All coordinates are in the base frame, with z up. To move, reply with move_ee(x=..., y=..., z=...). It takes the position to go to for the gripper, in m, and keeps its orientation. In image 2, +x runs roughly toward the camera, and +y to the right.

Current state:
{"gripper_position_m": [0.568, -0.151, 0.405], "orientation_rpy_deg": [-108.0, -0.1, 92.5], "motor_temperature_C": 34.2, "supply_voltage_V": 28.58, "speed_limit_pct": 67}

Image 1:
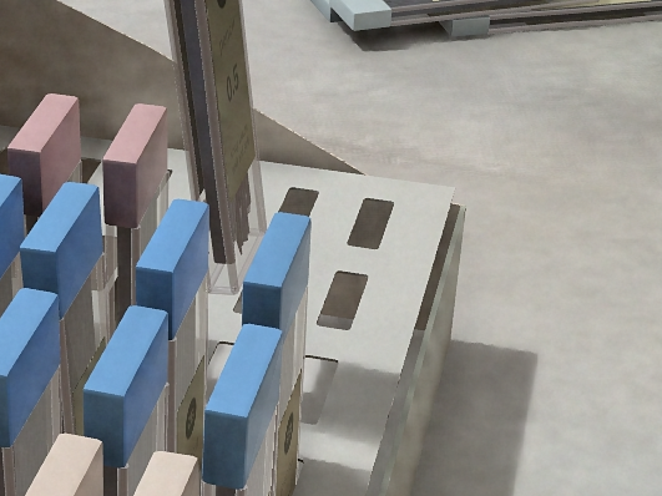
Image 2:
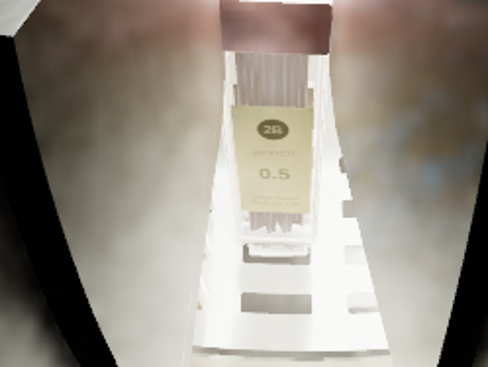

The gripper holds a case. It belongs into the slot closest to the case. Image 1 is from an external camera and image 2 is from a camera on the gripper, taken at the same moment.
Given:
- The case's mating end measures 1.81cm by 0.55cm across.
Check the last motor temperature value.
34.2 C
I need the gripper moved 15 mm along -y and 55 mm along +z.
move_ee(x=0.568, y=-0.166, z=0.460)
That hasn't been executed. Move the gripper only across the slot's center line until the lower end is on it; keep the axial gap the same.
move_ee(x=0.566, y=-0.151, z=0.405)
